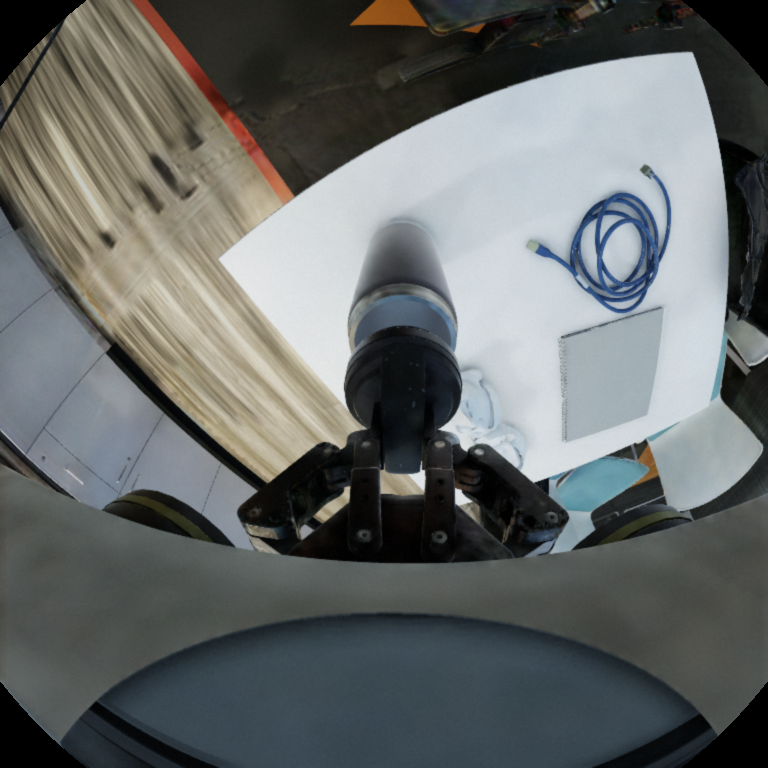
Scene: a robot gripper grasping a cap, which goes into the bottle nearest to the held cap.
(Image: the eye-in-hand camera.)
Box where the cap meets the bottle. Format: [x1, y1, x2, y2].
[310, 220, 520, 430]
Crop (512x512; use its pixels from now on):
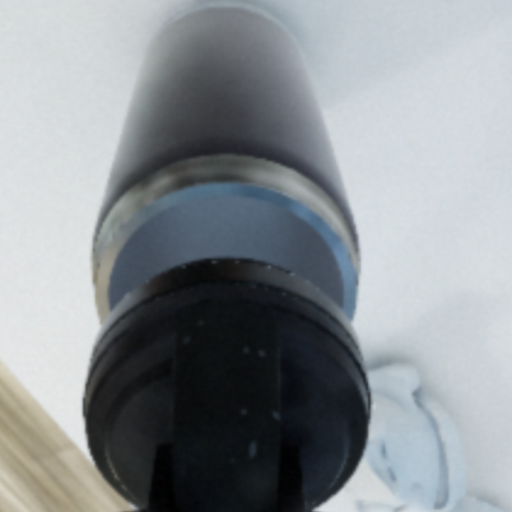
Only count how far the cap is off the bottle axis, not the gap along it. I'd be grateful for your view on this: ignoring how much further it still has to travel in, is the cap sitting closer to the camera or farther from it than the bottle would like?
farther
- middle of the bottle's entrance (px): [226, 301]
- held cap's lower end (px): [227, 361]
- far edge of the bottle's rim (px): [226, 392]
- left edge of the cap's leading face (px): [107, 361]
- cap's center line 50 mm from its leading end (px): [226, 489]
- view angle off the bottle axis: 33.9 degrees
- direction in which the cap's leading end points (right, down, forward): [0.05, -0.65, 0.75]
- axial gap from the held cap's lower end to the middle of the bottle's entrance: 16 mm
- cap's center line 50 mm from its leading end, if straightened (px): [227, 489]
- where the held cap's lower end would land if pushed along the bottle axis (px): [227, 328]
